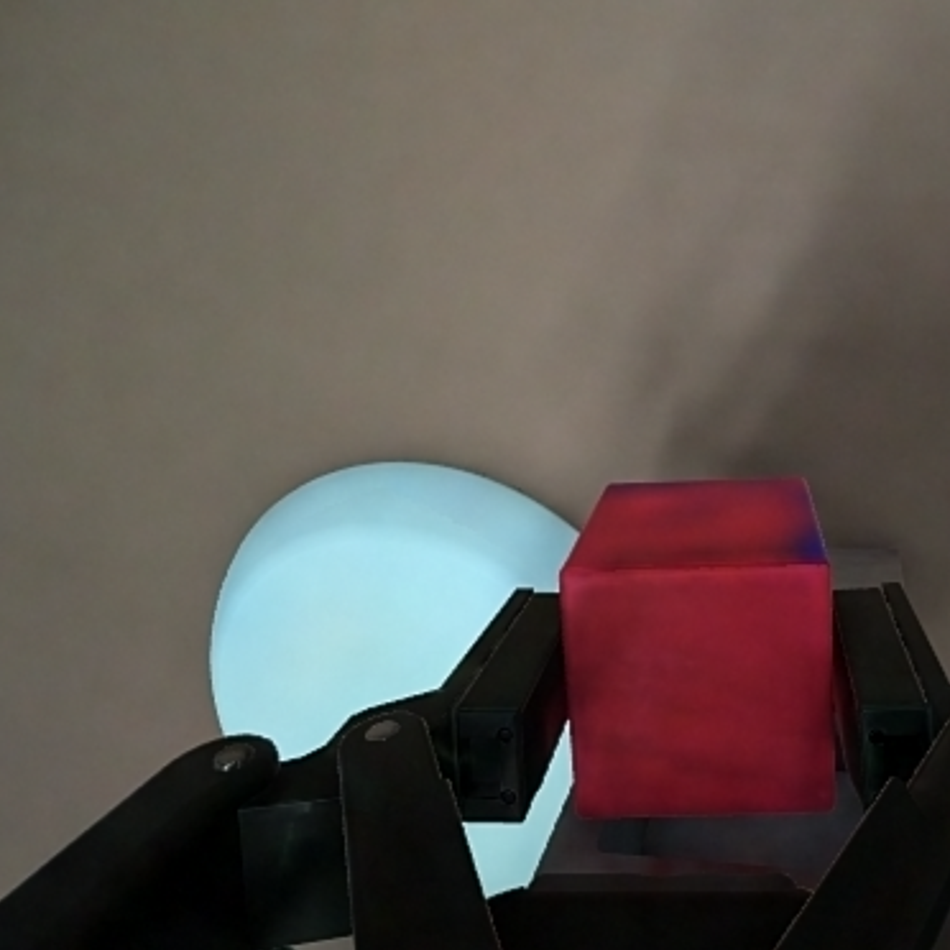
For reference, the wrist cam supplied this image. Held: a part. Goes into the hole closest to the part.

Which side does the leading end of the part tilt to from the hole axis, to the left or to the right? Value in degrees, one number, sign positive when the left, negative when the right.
1
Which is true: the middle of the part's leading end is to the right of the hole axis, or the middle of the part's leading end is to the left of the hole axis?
Left
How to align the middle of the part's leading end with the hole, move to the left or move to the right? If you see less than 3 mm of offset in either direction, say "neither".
Right
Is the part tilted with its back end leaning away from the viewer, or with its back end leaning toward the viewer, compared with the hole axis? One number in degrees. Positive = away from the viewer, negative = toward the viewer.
5
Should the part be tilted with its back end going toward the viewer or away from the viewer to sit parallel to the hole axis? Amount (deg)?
5 deg toward
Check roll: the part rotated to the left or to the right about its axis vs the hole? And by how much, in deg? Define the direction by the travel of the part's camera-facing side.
7 deg right
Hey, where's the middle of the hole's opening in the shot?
x=746, y=753
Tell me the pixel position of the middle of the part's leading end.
x=710, y=733
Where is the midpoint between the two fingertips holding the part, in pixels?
x=709, y=617
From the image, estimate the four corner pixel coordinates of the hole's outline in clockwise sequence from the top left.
x=658, y=669, x=864, y=677, x=874, y=874, x=593, y=851
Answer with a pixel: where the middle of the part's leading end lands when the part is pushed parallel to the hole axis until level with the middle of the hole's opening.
x=711, y=753
